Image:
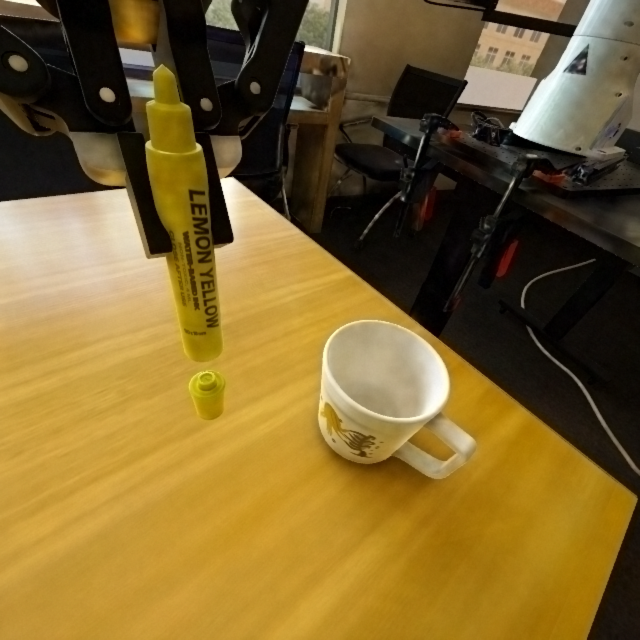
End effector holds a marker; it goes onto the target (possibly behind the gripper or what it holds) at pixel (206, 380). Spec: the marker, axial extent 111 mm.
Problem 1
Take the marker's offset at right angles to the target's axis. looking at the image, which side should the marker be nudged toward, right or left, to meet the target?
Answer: left
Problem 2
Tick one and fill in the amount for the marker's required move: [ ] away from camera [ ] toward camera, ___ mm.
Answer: Toward camera, 3.2 mm
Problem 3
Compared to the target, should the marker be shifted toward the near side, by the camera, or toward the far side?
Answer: Toward the near side, 3.2 mm.
